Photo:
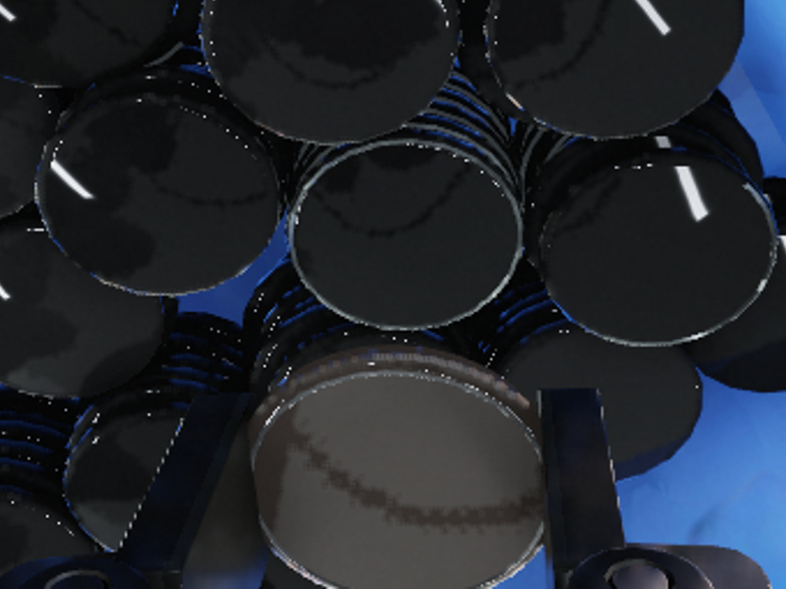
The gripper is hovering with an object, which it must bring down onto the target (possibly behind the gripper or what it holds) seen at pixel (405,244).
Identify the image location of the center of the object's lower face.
(400, 470)
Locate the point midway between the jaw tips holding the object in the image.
(400, 467)
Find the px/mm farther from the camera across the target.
5.3
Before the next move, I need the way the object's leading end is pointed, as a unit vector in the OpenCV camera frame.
[0.07, -0.44, 0.89]
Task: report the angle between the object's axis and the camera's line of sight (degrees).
44
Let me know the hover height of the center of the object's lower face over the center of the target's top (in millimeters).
56
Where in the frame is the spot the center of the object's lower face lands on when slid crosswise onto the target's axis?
(411, 529)
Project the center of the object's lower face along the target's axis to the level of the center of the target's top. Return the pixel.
(397, 192)
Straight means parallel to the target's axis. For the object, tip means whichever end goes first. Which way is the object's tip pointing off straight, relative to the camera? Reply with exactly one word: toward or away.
away
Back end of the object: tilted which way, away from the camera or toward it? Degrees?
Toward the camera, 2°
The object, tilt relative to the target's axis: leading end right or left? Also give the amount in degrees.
4° right
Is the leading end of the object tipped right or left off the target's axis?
Right
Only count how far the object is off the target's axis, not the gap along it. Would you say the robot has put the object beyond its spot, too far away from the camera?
No
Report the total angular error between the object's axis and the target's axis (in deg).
5
